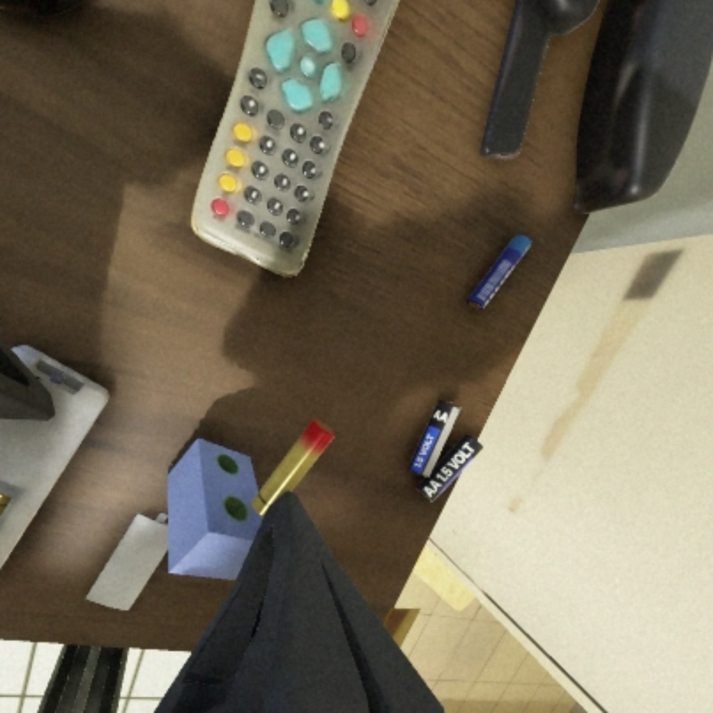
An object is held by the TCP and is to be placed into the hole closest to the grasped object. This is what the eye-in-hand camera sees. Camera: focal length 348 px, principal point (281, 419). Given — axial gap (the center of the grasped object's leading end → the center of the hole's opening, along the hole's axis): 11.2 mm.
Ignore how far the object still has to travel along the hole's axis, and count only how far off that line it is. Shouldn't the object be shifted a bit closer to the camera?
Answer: No

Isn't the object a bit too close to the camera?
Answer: Yes

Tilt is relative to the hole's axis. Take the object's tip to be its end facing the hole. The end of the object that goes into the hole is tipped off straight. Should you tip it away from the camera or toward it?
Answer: away

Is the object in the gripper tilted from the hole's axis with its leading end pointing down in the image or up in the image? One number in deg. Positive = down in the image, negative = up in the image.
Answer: 7

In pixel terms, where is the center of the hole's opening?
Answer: (236, 508)

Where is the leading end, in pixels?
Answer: (260, 510)

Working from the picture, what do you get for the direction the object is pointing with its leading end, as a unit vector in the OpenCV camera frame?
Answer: [-0.56, 0.78, 0.27]

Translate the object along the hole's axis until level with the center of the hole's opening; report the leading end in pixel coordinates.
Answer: (244, 525)
